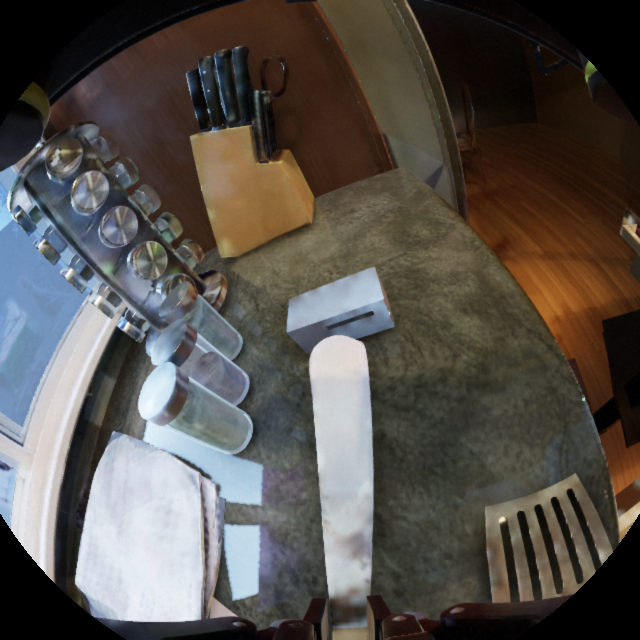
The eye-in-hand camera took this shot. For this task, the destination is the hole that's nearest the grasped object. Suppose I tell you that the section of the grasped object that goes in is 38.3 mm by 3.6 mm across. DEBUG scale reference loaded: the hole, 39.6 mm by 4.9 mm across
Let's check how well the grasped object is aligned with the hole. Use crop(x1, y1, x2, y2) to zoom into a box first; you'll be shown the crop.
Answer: crop(120, 230, 440, 550)
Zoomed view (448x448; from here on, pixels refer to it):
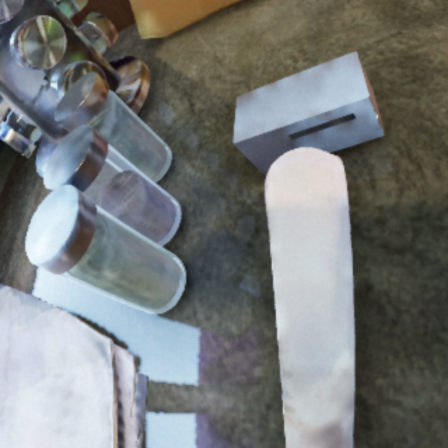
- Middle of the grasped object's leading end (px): [303, 148]
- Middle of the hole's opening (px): [321, 127]
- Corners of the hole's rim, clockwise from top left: [287, 135], [353, 112], [356, 118], [290, 140]
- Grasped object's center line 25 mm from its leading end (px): [306, 190]
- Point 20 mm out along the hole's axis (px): [325, 156]
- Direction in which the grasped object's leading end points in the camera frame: [-0.02, -0.73, 0.68]
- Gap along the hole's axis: 19 mm
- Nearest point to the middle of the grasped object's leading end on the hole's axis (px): [324, 153]
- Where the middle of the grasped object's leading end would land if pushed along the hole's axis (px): [301, 121]
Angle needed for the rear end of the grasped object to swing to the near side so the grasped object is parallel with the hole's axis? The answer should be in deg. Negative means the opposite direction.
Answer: -1
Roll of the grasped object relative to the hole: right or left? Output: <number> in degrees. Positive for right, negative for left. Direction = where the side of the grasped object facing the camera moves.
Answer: 21
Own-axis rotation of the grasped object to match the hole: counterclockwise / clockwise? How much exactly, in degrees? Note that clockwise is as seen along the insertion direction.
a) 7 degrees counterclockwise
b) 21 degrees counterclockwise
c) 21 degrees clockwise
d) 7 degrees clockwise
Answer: b
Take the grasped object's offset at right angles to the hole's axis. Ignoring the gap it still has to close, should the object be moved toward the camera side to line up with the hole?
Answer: No
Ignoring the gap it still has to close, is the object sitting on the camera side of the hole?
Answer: Yes
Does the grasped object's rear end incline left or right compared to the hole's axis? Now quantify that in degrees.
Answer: 0 degrees
